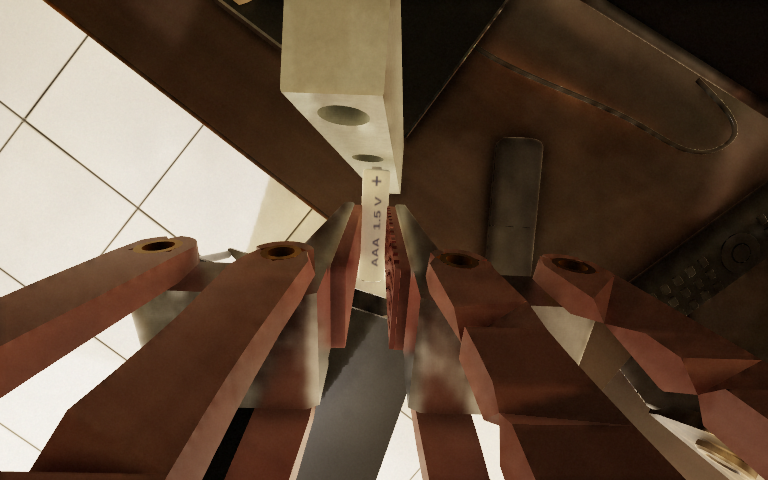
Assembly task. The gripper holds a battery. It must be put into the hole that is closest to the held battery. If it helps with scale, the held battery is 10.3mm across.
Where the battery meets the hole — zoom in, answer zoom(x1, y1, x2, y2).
zoom(300, 150, 450, 300)
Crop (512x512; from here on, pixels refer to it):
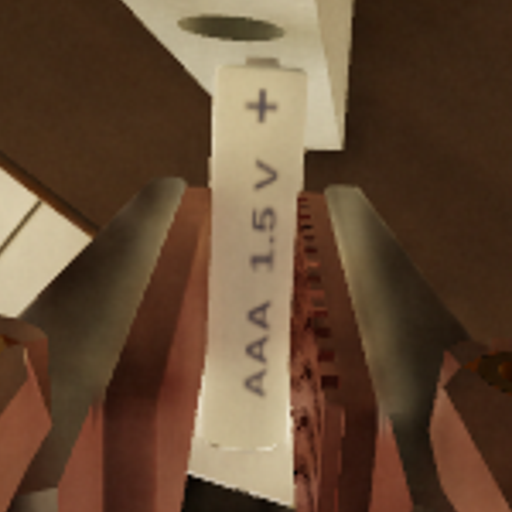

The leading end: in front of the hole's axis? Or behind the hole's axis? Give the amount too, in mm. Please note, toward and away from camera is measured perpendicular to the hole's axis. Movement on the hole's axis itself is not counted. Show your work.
Leading end at [262, 57], hole at [231, 28]
Gap along the axis ≈ 3.0 mm
Pushed straight in, it lands at [264, 29]
Its miss has a component of 2.0 px toward the viewer
Scale that way ≈ 2.05 px/mm
Offset = 2.0 / 2.05 = 1.0 mm
Answer: in front, 1.0 mm

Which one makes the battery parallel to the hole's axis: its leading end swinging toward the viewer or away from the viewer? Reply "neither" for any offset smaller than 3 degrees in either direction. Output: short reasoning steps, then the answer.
If it were straight, the battery would be seen about 79° from end-on
It's seen about 87° from end-on
Its back end leans 87 - 79 = 8° away from the viewer, so its leading end points toward the viewer
Answer: away
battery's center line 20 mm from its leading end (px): [253, 237]
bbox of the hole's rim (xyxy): [177, 15, 286, 41]
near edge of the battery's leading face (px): [263, 55]
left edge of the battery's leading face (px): [216, 54]
